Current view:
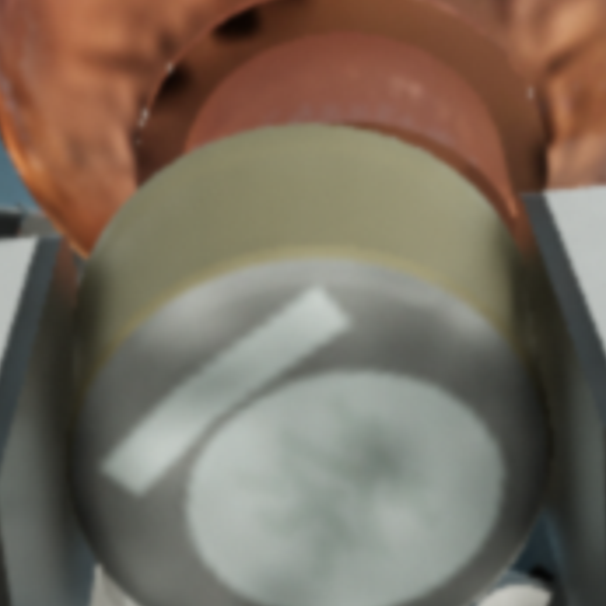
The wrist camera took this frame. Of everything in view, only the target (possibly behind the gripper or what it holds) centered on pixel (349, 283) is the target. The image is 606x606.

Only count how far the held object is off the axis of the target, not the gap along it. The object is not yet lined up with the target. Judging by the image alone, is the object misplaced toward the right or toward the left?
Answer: Toward the left

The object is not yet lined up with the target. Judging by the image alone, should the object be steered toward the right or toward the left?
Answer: Toward the right

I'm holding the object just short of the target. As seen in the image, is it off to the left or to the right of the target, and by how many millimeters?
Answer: To the left, 3.0 mm
